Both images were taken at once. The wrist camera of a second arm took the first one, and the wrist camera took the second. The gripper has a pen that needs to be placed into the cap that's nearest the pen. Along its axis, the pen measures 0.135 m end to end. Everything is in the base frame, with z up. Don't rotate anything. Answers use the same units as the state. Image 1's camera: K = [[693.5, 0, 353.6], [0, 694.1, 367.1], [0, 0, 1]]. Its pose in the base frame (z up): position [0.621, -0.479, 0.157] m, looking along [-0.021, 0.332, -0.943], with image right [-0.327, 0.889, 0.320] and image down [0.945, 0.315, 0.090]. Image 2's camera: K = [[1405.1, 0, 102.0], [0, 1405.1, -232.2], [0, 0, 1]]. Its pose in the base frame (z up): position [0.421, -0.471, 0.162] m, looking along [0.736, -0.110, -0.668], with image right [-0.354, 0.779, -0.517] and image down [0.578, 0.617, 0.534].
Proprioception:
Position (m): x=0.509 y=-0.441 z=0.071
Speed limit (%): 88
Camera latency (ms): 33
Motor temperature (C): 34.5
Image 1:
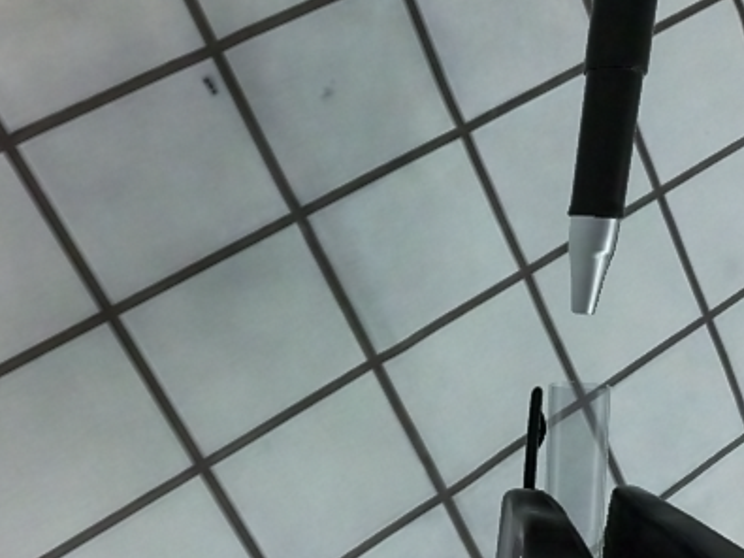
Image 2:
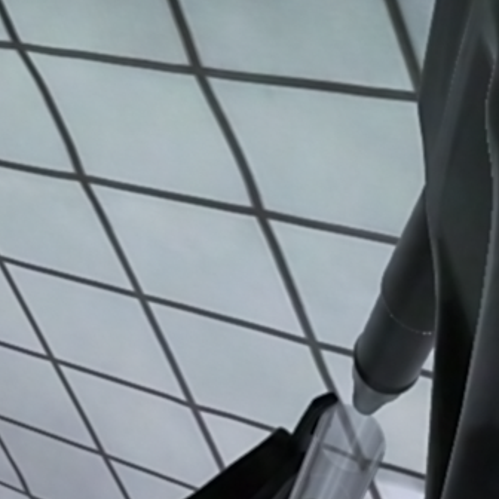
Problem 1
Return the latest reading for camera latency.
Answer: 33 ms

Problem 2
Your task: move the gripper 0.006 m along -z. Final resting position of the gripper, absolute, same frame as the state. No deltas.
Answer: x=0.509 y=-0.441 z=0.065
